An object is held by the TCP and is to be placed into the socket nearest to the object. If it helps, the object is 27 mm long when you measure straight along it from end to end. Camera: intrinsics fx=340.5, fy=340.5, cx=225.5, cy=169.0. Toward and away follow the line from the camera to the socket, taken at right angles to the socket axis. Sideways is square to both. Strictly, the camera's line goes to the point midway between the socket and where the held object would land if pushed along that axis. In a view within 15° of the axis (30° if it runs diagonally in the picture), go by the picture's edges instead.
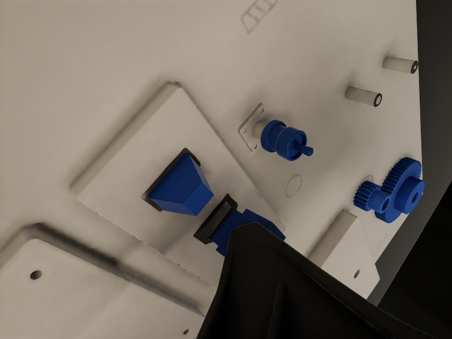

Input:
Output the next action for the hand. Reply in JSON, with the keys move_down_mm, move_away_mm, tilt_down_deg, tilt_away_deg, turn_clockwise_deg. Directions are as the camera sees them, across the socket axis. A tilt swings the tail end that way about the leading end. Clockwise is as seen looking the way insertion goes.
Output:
{"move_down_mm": -0.3, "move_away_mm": 0.0, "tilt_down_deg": 3, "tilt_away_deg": 12, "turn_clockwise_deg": 0}
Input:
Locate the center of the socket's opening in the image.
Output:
(218, 221)
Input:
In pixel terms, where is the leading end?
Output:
(224, 227)
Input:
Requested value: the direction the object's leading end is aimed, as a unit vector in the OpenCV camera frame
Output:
[-0.57, -0.22, 0.79]
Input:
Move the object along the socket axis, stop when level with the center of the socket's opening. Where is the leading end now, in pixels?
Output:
(218, 221)
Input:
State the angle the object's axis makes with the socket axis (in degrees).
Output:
12°
